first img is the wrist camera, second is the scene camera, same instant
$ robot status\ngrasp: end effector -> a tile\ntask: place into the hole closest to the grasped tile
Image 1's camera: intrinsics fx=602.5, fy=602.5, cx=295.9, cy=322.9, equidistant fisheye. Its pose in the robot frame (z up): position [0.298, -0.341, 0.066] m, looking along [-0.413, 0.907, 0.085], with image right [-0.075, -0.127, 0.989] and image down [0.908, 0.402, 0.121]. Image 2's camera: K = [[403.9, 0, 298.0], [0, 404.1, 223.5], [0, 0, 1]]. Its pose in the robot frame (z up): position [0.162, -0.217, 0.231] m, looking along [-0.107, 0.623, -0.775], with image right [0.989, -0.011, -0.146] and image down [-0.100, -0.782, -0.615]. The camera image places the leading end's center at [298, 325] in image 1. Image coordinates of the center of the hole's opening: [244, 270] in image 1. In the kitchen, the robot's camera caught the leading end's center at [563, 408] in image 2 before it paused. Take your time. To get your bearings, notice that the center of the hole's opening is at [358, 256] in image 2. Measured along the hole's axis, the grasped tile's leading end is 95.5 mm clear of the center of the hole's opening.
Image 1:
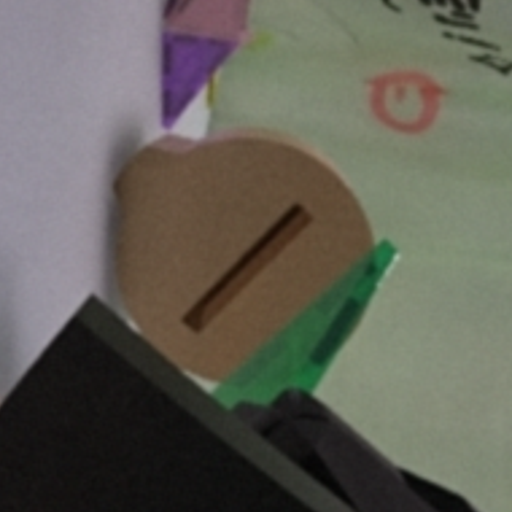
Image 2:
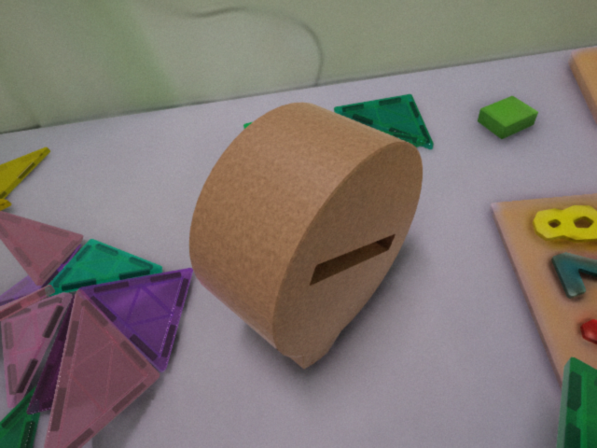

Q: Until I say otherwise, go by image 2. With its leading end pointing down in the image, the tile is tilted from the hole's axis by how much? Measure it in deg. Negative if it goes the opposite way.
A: 1
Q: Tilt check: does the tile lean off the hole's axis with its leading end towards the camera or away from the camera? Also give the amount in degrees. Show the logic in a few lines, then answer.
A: If it were straight, the tile would be seen about 99° from end-on
It's seen about 101° from end-on
Its rear end leans 101 - 99 = 2° away from the camera, so its leading end points towards the camera
Final answer: 2° towards
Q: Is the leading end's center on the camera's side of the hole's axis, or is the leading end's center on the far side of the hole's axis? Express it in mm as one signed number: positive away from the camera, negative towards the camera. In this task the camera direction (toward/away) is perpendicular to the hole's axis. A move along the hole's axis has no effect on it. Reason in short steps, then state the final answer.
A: Image 2: leading end at [563, 408], hole at [358, 256]
Image 1: leading end at [298, 325], hole at [244, 270]
Let g be the gap along the axis, d the offset away from image 2's camera, and s the offset downward in image 2
s ≈ 8.0 mm
In image 2 it looks 80.9 mm out along the axis: 0.94 g + 0.35 d - 0.01 s = 80.9
In image 1 it looks 17.9 mm across the axis (right is positive): -0.88 d - 0.47 s = 17.9
Solving: g = 95.3 mm, d = -24.6 mm
Final answer: -24.6
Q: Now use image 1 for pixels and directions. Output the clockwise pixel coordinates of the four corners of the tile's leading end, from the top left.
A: [211, 390], [383, 238], [396, 251], [224, 401]
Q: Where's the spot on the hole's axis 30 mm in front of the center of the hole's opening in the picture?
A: [240, 294]
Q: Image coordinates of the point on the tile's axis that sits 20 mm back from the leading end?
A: [298, 358]
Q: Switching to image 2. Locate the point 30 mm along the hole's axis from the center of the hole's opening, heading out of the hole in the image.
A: [411, 288]
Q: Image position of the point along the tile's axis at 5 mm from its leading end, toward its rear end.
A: [579, 418]
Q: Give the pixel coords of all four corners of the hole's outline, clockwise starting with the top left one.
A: [316, 265], [395, 233], [388, 249], [308, 286]
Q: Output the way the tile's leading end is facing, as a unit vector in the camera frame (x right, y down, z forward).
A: [-0.77, -0.45, 0.46]
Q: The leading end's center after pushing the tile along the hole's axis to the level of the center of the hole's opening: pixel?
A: [332, 260]
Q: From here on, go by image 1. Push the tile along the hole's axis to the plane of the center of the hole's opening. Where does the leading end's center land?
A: [291, 237]
